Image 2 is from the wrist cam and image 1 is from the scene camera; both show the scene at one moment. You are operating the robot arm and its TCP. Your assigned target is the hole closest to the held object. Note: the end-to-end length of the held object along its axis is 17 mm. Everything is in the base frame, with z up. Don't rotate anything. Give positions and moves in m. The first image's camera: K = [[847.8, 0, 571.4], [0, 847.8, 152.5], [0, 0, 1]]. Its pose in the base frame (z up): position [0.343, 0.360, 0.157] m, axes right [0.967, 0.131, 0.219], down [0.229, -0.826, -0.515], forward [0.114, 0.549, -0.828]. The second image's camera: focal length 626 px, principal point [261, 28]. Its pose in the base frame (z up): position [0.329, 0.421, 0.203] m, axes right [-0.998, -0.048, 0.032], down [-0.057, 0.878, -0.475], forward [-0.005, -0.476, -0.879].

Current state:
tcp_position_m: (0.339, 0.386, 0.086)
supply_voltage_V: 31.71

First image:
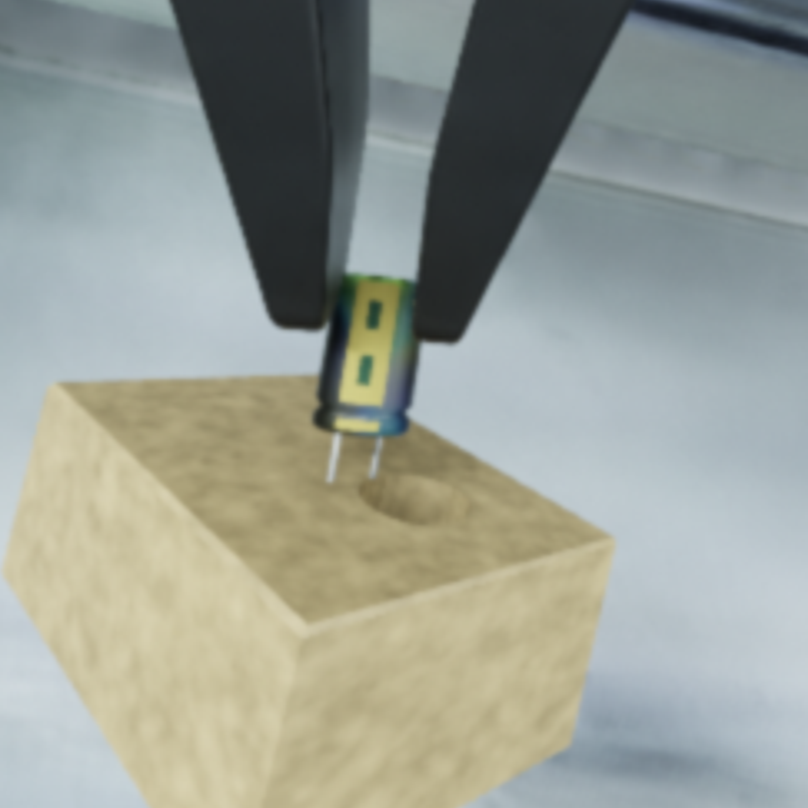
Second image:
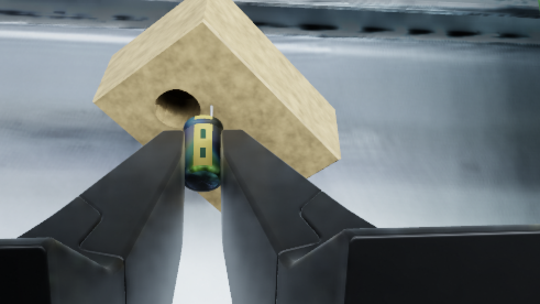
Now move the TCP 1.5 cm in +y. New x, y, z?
(0.339, 0.401, 0.086)
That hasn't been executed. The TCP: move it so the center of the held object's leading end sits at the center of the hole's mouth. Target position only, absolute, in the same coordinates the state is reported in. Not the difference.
(0.345, 0.386, 0.086)
